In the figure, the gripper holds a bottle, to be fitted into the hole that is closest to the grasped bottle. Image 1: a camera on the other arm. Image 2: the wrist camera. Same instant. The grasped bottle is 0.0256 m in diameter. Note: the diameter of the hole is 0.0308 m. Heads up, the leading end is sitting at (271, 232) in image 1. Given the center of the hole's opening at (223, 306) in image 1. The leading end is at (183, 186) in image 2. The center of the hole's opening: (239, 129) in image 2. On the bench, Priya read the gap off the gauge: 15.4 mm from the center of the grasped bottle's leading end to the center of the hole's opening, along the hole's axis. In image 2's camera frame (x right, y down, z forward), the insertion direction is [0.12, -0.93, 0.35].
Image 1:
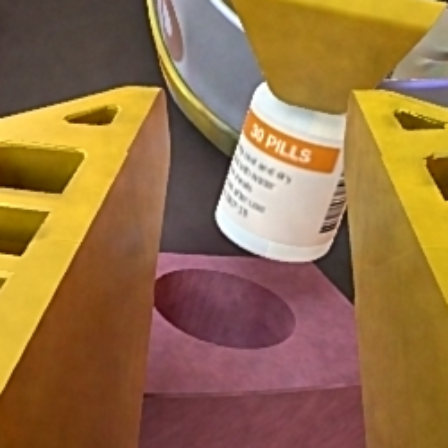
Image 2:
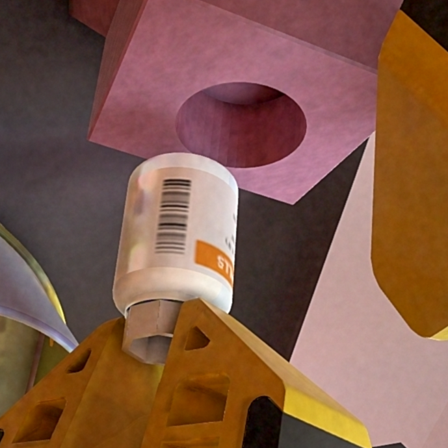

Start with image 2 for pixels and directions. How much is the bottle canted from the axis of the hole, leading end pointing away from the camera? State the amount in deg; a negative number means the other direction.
4
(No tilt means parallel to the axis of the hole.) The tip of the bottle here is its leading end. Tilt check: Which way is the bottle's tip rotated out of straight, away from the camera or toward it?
The tip is rotated 4° away from the camera.
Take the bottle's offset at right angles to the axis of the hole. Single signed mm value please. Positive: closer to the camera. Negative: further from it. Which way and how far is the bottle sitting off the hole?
-2.9
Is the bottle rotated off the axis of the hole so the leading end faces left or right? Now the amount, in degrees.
1 degree left
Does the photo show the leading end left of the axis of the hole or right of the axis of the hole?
Left
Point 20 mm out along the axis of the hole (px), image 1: (247, 227)
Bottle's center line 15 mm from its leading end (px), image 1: (292, 174)
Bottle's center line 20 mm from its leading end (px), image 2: (175, 259)
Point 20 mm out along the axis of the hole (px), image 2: (233, 201)
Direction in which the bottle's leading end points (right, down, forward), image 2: [0.11, -0.91, 0.41]
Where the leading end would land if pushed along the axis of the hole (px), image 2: (190, 132)
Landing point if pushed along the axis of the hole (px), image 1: (253, 289)
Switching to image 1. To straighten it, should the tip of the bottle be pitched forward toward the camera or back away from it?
The tip should be pitched forward toward the camera.
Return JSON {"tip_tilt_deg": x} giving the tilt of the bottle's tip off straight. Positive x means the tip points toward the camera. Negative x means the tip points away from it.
{"tip_tilt_deg": -3}
